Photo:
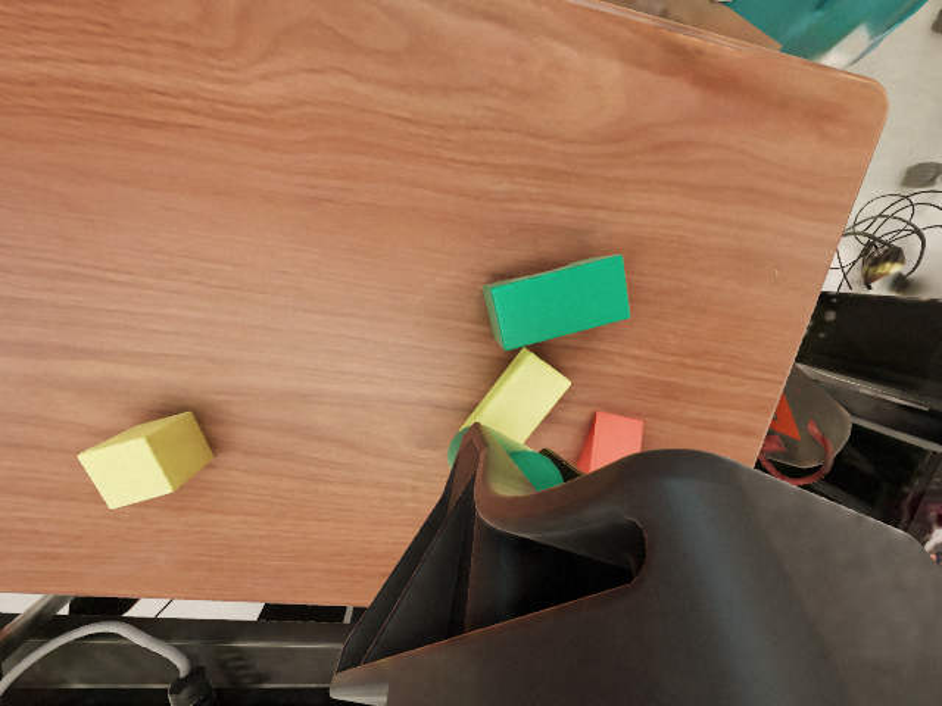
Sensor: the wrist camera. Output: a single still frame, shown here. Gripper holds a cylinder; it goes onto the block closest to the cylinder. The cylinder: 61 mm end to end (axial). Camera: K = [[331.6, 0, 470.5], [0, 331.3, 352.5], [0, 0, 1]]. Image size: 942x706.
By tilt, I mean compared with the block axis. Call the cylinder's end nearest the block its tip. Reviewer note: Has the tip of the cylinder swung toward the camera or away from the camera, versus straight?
The tip has swung 12.4° away from the camera.
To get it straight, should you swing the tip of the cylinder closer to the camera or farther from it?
closer
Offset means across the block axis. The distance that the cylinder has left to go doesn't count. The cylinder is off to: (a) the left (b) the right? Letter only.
a
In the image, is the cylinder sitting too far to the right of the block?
No
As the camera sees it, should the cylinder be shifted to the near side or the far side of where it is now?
the near side
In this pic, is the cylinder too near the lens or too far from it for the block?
Too far
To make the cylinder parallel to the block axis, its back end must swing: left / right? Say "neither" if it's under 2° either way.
left
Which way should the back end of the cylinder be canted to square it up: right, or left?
It should be canted left.
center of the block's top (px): [515, 413]
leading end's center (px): [476, 454]
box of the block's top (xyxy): [458, 351, 573, 471]
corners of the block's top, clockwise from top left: [530, 351], [573, 383], [501, 471], [458, 443]
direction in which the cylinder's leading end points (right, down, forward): [-0.23, 0.04, 0.97]
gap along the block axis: 9.4 mm
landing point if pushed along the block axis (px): [474, 445]
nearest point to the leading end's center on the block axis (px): [519, 421]
